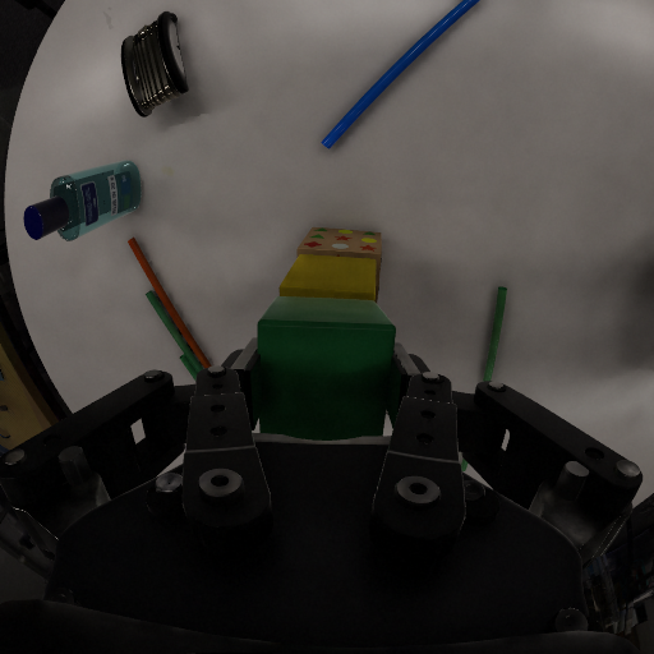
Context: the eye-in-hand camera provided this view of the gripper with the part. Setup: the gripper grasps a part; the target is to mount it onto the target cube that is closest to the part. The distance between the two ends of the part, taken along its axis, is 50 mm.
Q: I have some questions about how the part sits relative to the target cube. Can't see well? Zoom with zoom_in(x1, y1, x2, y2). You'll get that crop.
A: zoom_in(190, 220, 440, 470)
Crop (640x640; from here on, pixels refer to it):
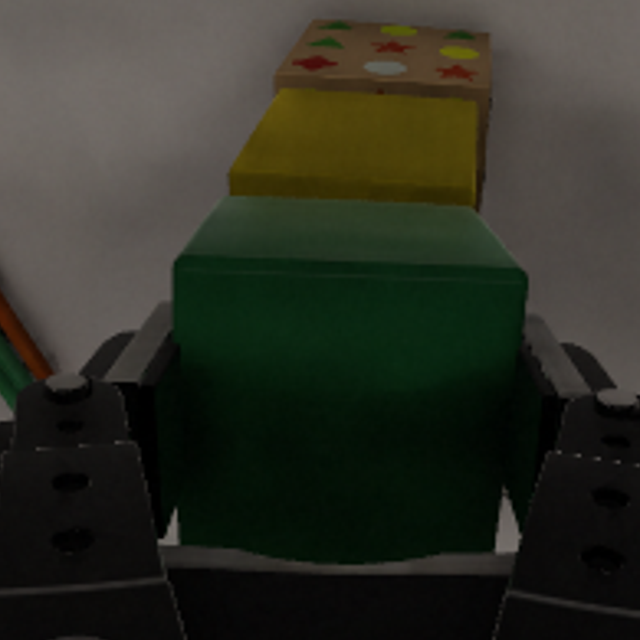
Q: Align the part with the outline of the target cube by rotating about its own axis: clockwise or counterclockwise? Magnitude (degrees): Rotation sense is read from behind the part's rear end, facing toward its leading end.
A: counterclockwise, 1°
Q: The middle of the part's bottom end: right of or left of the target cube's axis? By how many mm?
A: right, 1 mm
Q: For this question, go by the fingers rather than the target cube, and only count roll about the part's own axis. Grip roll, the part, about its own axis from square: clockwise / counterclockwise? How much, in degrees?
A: clockwise, 2°
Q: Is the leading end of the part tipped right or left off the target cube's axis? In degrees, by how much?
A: left, 5°
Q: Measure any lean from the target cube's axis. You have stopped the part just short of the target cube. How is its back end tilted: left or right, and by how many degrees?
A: Right, 5°
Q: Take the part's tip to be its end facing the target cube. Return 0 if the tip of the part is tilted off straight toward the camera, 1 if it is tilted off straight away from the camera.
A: 1
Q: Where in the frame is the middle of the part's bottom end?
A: (341, 321)
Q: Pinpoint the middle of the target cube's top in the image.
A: (346, 285)
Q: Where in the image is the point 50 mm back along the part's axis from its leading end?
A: (344, 429)
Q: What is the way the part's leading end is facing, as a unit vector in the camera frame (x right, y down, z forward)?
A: [-0.02, -0.26, 0.97]
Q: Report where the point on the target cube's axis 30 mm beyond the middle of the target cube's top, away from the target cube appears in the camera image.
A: (322, 373)
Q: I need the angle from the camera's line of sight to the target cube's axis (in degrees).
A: 33°
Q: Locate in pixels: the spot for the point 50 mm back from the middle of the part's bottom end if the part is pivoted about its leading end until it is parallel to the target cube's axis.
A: (292, 506)
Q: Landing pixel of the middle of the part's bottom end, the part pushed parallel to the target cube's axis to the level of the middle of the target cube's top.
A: (350, 286)
